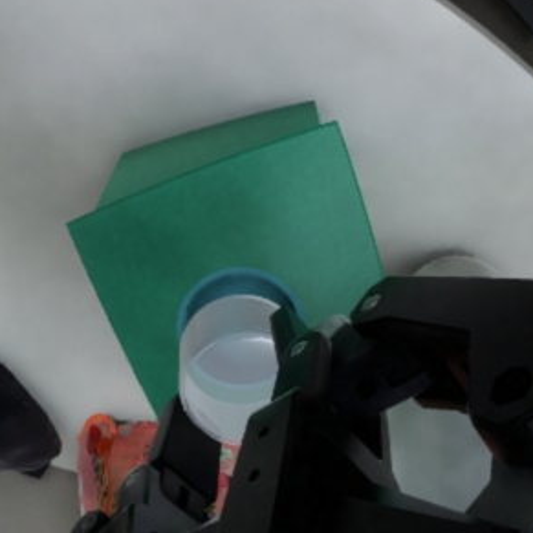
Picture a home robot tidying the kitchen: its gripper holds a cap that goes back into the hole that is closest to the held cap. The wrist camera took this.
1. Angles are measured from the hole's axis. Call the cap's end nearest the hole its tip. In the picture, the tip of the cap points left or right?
left
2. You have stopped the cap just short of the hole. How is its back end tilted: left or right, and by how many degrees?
Right, 3.9°
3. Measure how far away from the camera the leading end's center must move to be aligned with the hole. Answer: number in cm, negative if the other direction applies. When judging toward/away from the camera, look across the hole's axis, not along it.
-0.20
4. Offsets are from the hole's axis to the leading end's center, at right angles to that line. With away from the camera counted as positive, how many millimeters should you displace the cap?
-2.0 mm
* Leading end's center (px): (241, 354)
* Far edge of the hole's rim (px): (240, 384)
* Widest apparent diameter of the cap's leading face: 123 px
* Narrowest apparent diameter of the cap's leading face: 111 px
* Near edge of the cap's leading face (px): (242, 294)
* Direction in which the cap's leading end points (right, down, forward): [-0.04, -0.38, 0.93]
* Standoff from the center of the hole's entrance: 1.66 cm
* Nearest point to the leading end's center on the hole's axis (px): (241, 349)
